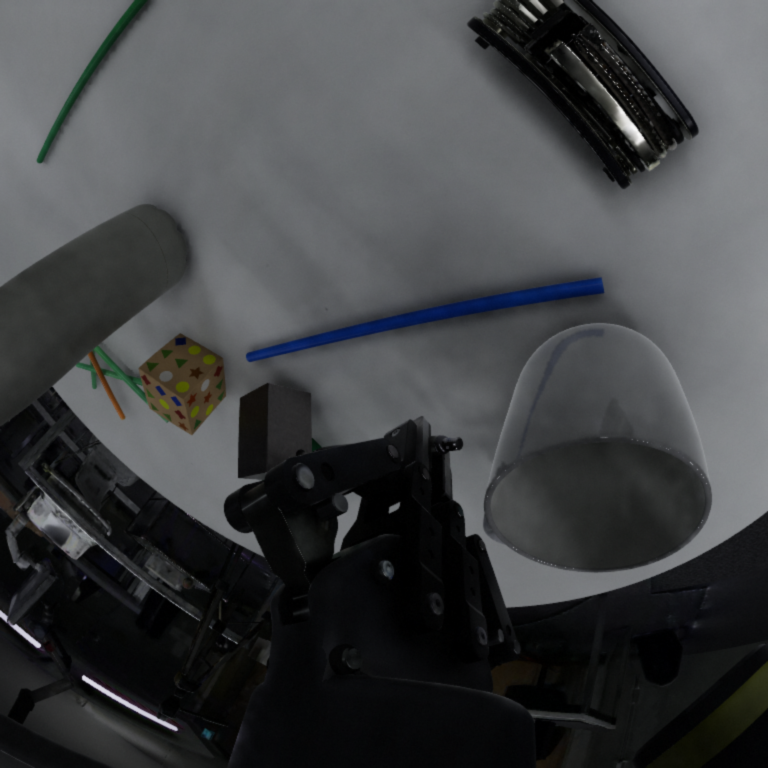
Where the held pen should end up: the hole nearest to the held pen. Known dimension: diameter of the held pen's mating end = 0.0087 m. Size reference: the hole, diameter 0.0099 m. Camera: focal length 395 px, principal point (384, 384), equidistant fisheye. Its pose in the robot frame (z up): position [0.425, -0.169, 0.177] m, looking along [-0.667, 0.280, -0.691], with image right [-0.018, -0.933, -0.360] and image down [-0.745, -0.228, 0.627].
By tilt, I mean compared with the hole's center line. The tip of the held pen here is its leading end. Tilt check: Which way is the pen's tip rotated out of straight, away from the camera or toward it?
The tip is rotated 13° away from the camera.

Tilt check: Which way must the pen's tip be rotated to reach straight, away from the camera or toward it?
The tip must be rotated 13° toward the camera.

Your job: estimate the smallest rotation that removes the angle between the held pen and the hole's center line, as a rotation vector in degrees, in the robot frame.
[10, 8, -4]

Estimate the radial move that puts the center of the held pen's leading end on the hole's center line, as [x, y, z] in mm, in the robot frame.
[0.9, 0.7, 1.7]

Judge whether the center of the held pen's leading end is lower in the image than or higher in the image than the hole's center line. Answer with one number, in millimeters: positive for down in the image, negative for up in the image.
-0.2

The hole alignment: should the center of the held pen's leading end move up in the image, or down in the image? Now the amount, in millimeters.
Down, 0.2 mm

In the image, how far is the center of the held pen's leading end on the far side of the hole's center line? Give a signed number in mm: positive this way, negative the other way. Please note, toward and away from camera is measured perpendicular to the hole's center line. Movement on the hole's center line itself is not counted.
+2.0

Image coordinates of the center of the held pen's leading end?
(314, 452)

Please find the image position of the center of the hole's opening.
(301, 456)

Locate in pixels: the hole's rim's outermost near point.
(296, 457)

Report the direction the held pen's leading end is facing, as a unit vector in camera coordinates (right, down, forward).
[-0.59, 0.17, 0.79]

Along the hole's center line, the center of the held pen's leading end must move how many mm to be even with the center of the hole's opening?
12.9 mm

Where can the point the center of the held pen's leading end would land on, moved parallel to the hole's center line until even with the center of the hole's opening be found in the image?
(303, 455)

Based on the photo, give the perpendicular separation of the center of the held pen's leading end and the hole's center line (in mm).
2.0 mm
